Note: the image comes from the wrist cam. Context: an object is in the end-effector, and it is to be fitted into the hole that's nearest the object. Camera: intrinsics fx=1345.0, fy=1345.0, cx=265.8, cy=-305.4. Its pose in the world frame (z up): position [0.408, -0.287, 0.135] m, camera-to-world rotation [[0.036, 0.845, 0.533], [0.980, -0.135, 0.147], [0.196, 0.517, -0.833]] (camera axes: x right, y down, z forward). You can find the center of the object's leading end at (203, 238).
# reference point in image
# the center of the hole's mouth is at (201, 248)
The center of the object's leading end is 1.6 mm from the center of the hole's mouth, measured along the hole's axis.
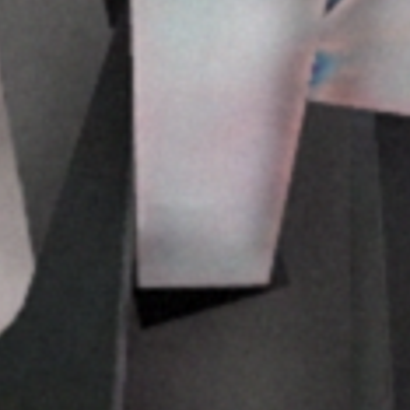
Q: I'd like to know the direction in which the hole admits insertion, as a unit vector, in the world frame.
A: [0.91, 0.00, -0.42]
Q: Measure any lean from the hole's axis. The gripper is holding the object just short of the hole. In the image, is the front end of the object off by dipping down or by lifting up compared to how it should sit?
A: down
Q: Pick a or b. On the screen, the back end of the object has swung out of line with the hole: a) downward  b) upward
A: b
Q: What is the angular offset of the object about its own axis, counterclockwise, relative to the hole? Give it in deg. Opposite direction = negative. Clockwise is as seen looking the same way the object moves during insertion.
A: -14.1
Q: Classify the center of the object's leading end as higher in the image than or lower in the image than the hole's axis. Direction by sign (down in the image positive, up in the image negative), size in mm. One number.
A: -0.5
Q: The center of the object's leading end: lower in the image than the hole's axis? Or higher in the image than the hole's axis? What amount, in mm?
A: Higher, 0.5 mm
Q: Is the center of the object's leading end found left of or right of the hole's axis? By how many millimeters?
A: Right, 0.1 mm
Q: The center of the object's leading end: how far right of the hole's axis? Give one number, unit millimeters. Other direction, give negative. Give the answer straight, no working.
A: 0.1
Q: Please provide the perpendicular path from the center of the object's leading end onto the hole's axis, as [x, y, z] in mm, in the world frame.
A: [0.2, -0.2, 0.5]
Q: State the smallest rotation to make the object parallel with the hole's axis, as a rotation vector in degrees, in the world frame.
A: [0, 7, 1]
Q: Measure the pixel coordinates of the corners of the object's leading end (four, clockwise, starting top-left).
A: (140, 193), (264, 191), (268, 284), (138, 288)
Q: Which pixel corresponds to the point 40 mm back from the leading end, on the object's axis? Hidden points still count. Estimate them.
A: (208, 28)
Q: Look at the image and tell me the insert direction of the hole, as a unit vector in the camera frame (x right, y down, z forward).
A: [-0.05, 0.55, 0.83]
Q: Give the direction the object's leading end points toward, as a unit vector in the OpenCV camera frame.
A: [-0.04, 0.65, 0.76]
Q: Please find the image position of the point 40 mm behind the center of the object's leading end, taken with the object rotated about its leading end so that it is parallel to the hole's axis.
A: (209, 98)
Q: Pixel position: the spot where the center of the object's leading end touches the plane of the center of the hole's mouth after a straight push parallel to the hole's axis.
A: (203, 242)
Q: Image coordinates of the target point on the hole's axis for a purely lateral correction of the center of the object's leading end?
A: (202, 244)
